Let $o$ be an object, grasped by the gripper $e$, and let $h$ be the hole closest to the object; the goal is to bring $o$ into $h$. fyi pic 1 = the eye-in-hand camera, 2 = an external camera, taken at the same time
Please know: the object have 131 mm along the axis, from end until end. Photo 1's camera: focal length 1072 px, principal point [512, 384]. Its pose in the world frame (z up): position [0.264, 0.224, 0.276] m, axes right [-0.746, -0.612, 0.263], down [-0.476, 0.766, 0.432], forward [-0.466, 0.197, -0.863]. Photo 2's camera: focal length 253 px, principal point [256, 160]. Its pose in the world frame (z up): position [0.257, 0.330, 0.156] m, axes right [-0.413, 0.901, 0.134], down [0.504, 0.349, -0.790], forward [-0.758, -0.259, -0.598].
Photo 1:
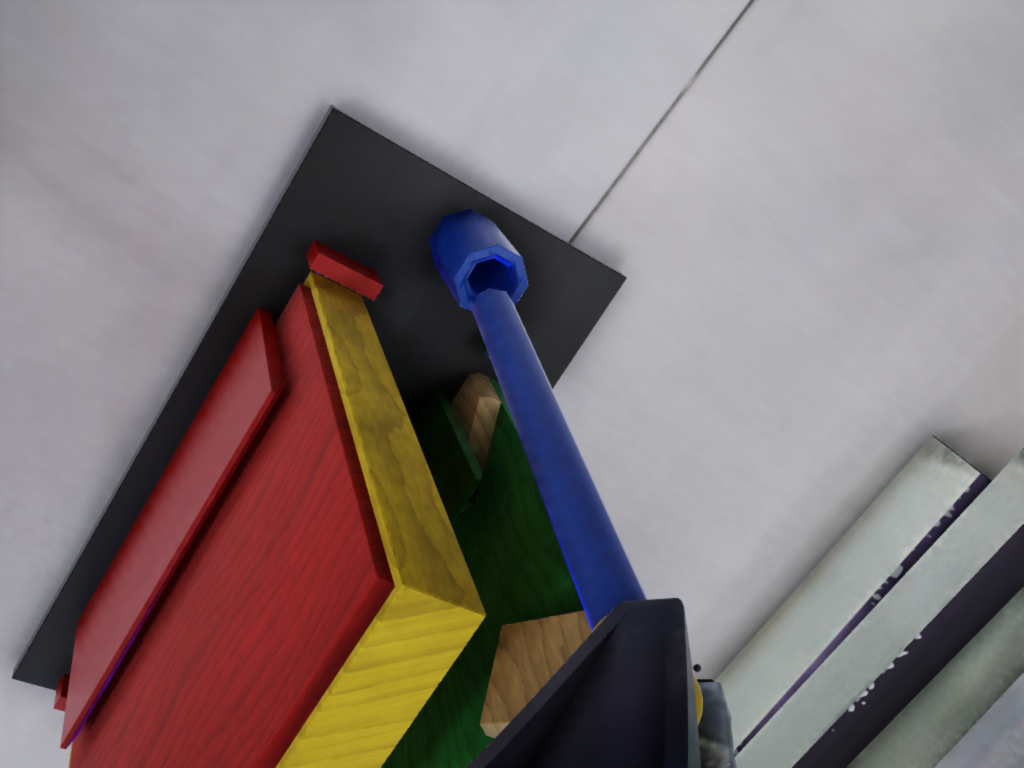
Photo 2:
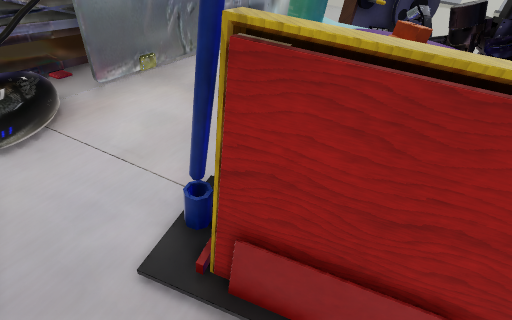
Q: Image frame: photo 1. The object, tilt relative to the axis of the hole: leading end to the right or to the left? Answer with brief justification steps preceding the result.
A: Leading end at [490, 301]
50 mm back along its center line: [536, 412]
If it were straight, that would be at [554, 396]
The difference has a component of 17.4 px to the left
At about 5.0 px/mm, that's 17.4 / 5.0 = 3.5 mm
Its back end leans asin(3.5 / 50) = 4° that way, so its leading end points to the right
Answer: Right
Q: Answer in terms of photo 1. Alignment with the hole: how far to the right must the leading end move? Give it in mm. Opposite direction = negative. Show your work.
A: Leading end at [490, 301], hole at [491, 282]
Gap along the axis ≈ 14.5 mm
Pushed straight in, it lands at [476, 280]
Its miss has a component of 15.2 px to the left
Scale that way ≈ 3.98 px/mm
Offset = 15.2 / 3.98 = 3.8 mm
Answer: +3.8
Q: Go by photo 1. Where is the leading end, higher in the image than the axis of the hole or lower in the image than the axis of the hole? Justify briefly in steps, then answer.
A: Leading end at [490, 301], hole at [491, 282]
Gap along the axis ≈ 14.5 mm
Pushed straight in, it lands at [476, 280]
Its miss has a component of 3.7 px toward the top of the picture
Scale that way ≈ 3.82 px/mm
Offset = 3.7 / 3.82 = 1.0 mm
Answer: Higher
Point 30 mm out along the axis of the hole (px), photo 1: [524, 329]
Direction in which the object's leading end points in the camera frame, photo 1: [-0.19, -0.49, 0.85]
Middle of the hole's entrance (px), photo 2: [198, 189]
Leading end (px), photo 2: [196, 176]
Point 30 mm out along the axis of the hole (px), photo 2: [197, 152]
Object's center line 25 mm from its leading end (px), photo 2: [199, 144]
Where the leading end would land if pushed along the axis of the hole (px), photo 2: [197, 193]
